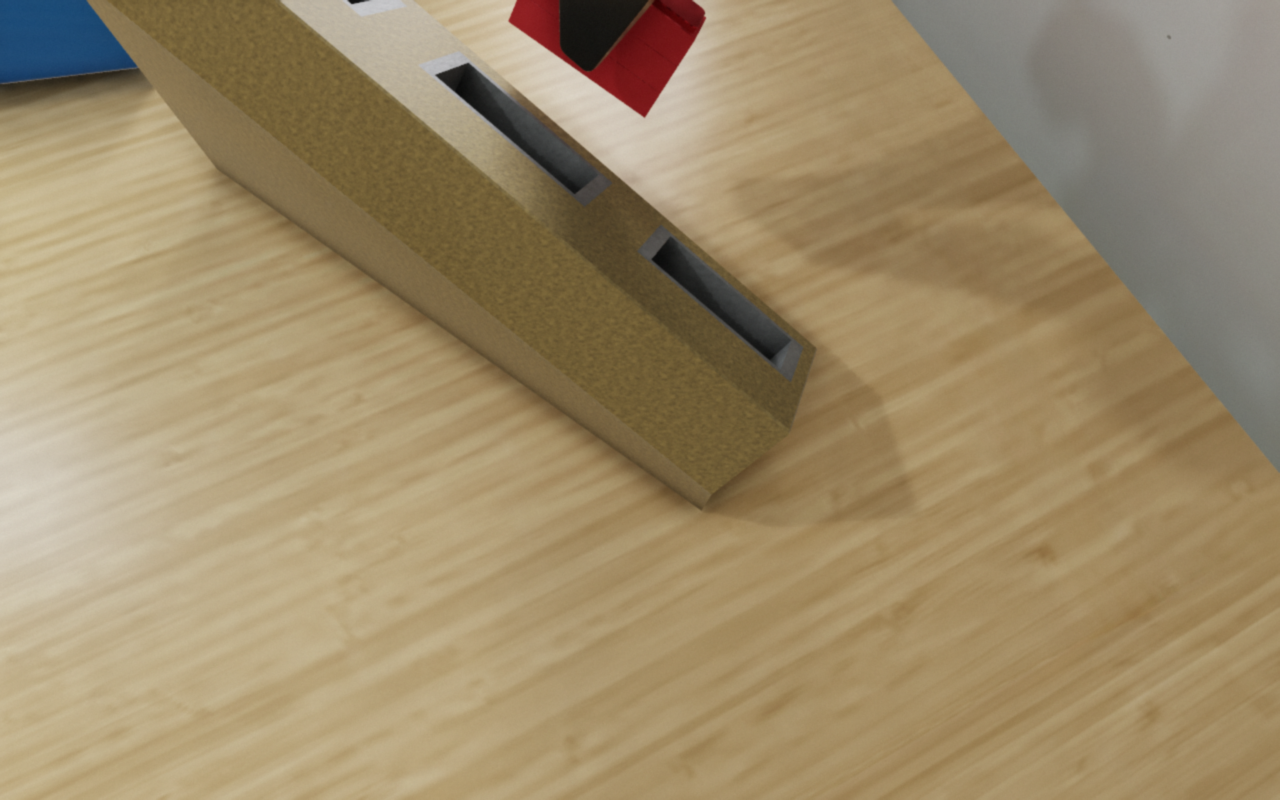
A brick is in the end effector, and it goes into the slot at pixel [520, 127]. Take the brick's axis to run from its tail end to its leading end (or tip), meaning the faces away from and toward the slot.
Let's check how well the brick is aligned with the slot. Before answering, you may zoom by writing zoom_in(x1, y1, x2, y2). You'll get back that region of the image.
zoom_in(390, 0, 810, 420)
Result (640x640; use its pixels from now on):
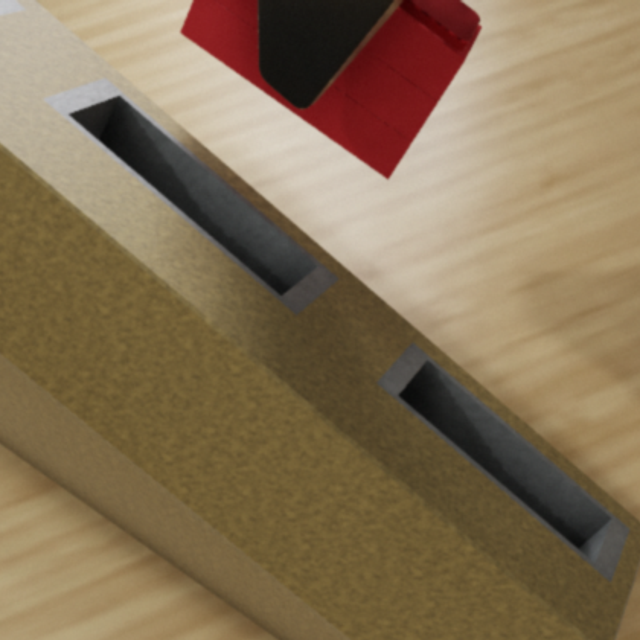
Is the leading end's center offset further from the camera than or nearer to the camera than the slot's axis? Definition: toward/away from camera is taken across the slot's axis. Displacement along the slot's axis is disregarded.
Further
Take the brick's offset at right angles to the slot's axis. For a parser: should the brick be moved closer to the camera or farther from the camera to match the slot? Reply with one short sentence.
It should be moved closer to the camera.
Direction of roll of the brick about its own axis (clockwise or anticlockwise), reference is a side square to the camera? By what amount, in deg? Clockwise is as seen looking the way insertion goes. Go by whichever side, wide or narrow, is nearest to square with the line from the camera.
Clockwise, 4°
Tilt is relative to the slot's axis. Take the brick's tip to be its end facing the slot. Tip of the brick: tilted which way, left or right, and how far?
2° to the right
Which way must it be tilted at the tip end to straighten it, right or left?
left
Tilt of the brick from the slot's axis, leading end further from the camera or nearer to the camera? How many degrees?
Further, 7°
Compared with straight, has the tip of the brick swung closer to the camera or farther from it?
farther
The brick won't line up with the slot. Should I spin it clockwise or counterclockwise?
Spin it 11° clockwise.
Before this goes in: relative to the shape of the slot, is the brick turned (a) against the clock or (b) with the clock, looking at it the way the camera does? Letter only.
a
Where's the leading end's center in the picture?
(298, 91)
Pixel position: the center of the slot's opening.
(198, 193)
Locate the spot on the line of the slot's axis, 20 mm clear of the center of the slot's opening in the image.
(247, 105)
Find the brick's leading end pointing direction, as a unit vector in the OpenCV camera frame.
[-0.49, 0.48, 0.73]
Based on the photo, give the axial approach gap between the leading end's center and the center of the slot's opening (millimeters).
16.1 mm
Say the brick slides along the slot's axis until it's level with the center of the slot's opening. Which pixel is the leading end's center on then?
(260, 156)
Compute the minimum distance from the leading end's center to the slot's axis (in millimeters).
28.9 mm
